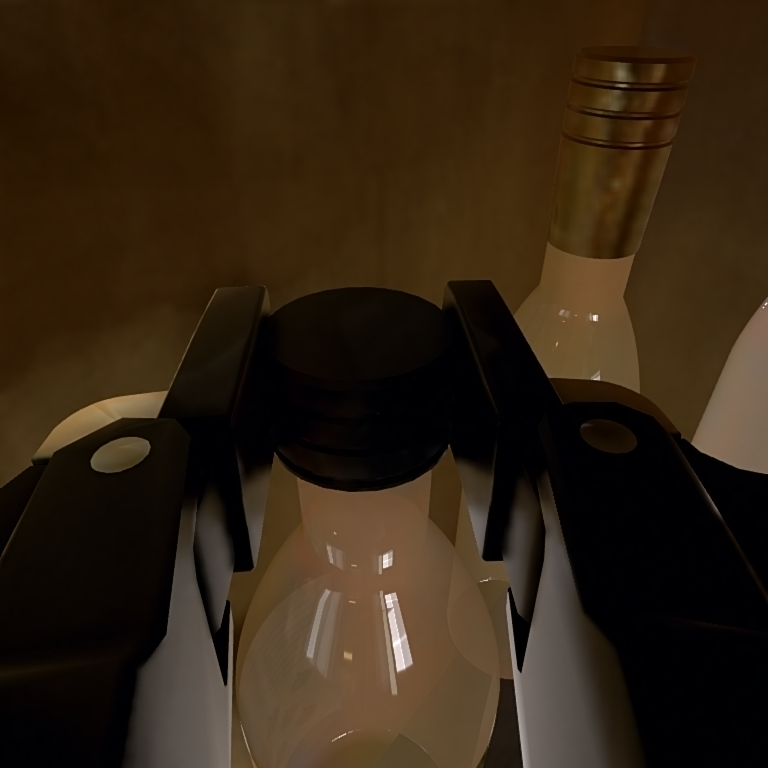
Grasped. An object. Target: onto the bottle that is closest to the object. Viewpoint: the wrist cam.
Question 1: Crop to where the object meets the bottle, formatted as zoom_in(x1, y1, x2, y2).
zoom_in(160, 300, 560, 700)
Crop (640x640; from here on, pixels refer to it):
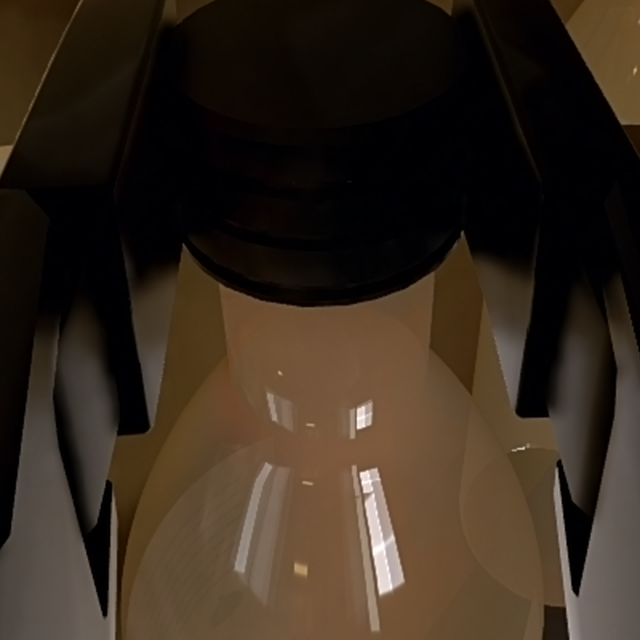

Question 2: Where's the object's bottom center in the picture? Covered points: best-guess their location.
(322, 204)

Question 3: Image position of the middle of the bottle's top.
(327, 271)

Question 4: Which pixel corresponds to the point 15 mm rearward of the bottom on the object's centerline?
(318, 79)

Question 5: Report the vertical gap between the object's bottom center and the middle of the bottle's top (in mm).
14.3 mm

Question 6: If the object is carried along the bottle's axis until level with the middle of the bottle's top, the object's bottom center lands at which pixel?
(324, 301)

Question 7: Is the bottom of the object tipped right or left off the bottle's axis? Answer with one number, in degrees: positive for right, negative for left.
0

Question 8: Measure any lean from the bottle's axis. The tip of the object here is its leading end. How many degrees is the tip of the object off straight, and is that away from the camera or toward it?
2°, toward the camera

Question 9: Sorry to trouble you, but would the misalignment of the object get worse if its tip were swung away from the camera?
No

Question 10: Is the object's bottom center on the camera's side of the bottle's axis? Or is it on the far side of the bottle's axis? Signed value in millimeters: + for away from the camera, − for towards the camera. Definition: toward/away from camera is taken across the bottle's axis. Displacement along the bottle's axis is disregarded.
-4.8
